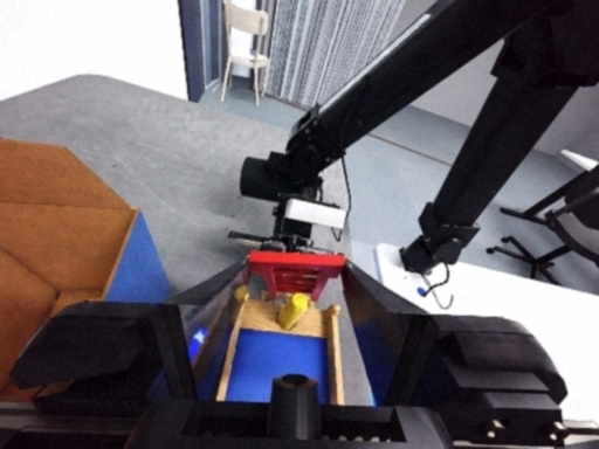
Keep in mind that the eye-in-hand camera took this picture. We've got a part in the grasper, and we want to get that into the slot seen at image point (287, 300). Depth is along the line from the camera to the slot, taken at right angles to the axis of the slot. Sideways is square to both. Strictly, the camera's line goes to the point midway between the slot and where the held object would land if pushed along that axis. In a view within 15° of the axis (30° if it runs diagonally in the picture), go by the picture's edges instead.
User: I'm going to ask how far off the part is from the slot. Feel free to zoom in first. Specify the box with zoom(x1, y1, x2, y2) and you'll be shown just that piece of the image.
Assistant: zoom(250, 190, 400, 340)
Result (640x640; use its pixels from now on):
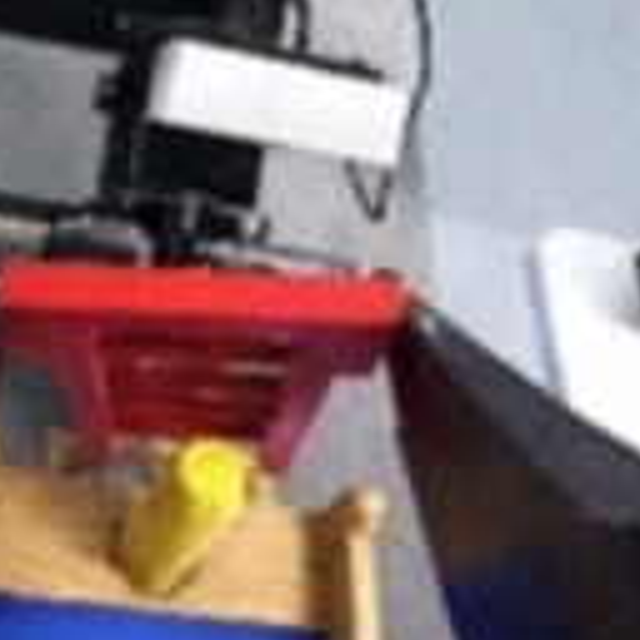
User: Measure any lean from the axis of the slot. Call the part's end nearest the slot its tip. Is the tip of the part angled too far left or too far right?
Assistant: Too far right
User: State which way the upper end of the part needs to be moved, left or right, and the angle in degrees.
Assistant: Right, 7 degrees
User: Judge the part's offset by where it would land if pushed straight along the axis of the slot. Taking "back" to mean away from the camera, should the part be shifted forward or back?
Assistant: back
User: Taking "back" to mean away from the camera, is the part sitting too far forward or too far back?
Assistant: too far forward
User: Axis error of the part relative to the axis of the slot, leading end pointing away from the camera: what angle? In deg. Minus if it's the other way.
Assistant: 15
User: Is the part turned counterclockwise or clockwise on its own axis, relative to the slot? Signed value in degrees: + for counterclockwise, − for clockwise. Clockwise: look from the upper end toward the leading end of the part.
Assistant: 2
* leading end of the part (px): (186, 461)
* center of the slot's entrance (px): (160, 469)
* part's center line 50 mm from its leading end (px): (191, 398)
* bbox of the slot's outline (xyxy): [65, 439, 251, 500]
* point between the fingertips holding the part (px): (198, 325)
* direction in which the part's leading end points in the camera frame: [-0.04, 0.53, 0.85]
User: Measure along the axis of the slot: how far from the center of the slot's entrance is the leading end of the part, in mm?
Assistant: Unclear from this far: roughly 10 to 36 mm. A closer look would settle it.
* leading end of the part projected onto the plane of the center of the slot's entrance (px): (160, 501)
